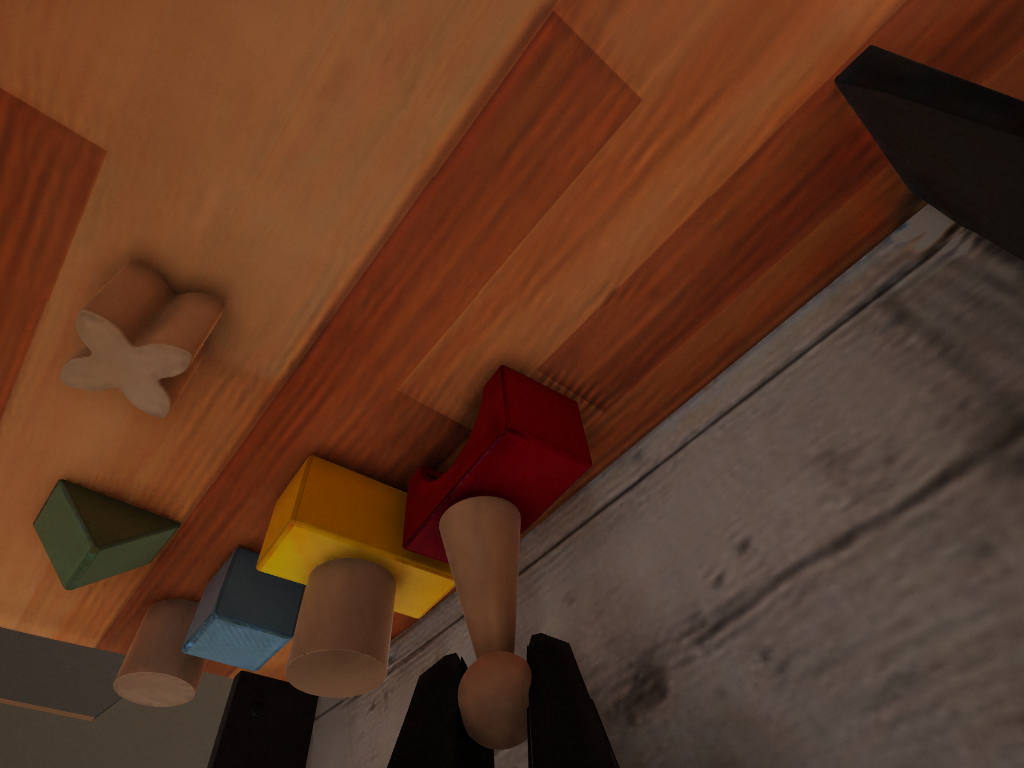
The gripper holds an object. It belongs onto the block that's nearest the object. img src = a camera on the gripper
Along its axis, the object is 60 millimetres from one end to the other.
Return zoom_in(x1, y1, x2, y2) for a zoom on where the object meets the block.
zoom_in(240, 208, 800, 768)
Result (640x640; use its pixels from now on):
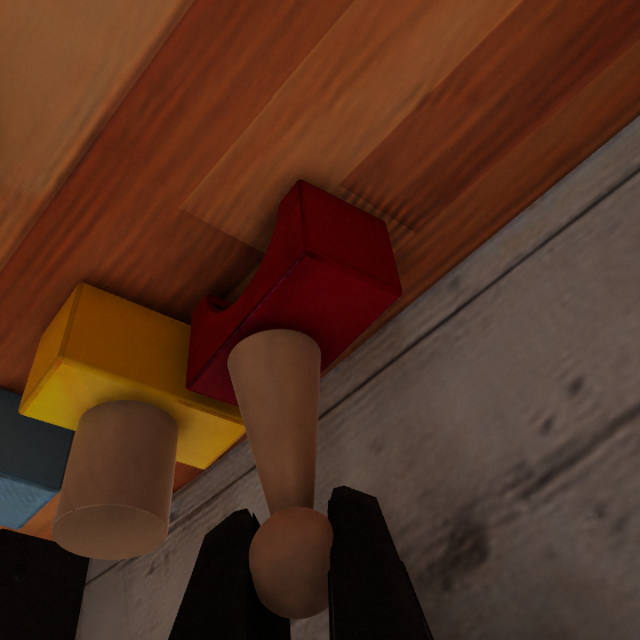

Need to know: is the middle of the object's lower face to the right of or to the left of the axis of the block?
Left

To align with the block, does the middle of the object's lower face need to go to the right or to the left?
Right
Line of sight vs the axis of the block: 50°
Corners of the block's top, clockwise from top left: (305, 250), (405, 296), (275, 421), (183, 391)
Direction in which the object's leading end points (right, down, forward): [-0.14, -0.63, 0.76]

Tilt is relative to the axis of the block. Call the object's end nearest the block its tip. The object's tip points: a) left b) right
a

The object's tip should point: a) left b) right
b
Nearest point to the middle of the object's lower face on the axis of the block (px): (289, 352)
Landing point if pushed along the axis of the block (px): (274, 351)

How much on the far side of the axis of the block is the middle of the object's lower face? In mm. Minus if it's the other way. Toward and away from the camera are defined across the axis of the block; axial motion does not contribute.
2

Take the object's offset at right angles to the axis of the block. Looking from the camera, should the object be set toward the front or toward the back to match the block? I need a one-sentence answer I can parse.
It should be set toward the front.
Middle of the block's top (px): (288, 345)
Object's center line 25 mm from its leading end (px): (284, 446)
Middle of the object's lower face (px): (274, 358)
